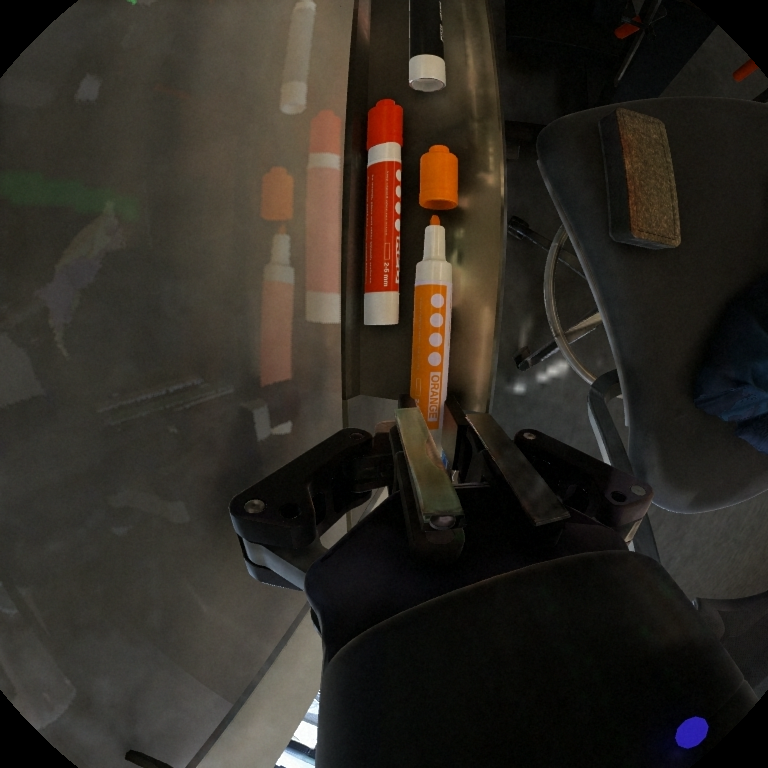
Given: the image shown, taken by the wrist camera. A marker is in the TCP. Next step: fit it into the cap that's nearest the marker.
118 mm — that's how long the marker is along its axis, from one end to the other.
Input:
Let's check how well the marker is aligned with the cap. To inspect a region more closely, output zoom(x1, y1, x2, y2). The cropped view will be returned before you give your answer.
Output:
zoom(380, 170, 480, 270)
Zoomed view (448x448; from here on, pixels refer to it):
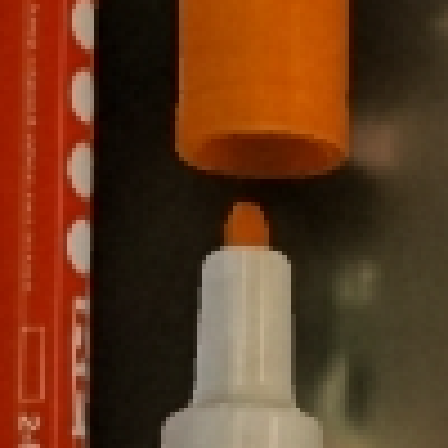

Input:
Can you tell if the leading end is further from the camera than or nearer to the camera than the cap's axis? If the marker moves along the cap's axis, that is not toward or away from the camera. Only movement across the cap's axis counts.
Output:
further

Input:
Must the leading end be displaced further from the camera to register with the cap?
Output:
no

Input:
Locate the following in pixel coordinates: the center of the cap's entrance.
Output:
(262, 155)

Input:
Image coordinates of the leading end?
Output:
(247, 205)

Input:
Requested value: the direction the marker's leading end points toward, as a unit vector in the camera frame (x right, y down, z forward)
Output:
[0.03, -0.99, -0.12]

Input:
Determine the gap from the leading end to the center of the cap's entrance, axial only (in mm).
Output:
5

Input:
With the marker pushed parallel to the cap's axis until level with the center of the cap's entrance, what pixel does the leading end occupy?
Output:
(247, 166)
